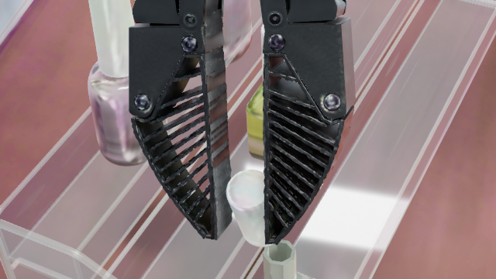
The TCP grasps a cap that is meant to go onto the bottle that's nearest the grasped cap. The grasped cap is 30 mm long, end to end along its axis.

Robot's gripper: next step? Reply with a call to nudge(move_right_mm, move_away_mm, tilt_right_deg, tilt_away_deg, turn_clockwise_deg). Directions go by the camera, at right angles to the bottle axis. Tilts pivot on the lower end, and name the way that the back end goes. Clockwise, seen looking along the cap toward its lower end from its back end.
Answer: nudge(5.4, -5.4, 8, 15, 0)
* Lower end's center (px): [263, 226]
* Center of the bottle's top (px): [279, 251]
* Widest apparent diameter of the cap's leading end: 45 px
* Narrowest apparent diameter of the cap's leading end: 40 px
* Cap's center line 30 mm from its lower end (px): [248, 188]
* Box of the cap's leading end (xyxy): [241, 206, 285, 246]
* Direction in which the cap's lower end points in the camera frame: [0.18, 0.50, 0.85]
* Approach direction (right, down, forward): [0.04, 0.71, 0.70]
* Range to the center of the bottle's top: 34.4 cm
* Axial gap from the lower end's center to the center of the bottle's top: 8 mm
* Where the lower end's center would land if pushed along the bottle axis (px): [264, 240]
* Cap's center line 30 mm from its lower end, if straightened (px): [260, 169]
